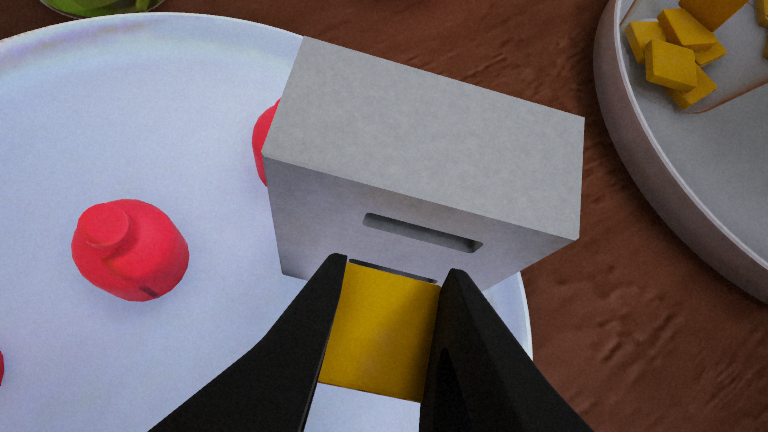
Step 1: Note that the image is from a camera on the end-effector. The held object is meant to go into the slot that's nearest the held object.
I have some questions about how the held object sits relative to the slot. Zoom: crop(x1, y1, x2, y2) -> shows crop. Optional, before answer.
crop(250, 162, 520, 432)
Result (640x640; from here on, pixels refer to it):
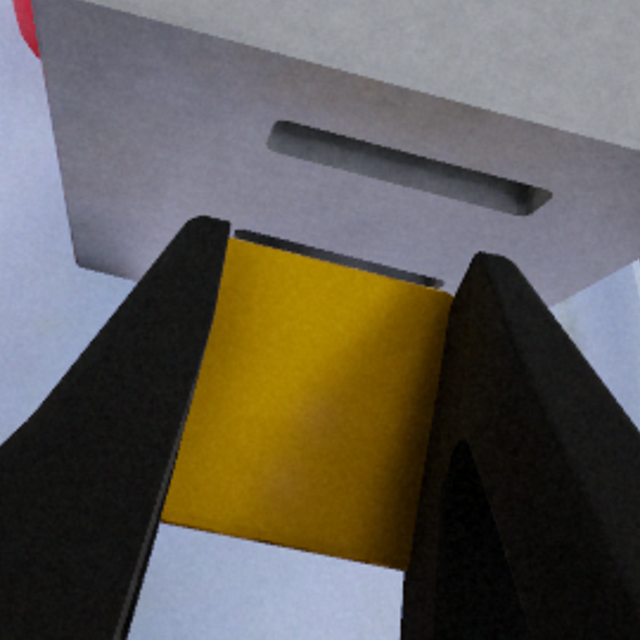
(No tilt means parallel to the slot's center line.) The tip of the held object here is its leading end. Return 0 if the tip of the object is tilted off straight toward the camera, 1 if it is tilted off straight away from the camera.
0
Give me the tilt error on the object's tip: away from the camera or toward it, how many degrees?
Toward the camera, 4°
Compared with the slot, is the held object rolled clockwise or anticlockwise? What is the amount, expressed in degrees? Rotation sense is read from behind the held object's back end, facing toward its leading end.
clockwise, 6°
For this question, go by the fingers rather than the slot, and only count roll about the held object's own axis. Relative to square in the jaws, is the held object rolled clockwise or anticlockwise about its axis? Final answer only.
clockwise
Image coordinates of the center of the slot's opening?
[407, 170]
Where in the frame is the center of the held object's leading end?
[334, 267]
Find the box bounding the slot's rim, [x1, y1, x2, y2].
[263, 117, 558, 218]
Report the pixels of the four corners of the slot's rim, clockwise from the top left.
[275, 117], [558, 192], [526, 218], [263, 149]
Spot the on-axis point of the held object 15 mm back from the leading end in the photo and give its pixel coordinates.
[300, 445]
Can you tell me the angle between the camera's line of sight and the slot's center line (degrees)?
69°
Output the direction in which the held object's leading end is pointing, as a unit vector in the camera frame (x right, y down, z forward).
[0.19, -0.93, 0.32]
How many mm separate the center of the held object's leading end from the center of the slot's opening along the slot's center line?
10.2 mm
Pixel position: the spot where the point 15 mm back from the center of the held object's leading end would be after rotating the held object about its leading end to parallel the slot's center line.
[297, 443]
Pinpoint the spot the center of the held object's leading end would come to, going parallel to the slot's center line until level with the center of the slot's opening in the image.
[357, 159]
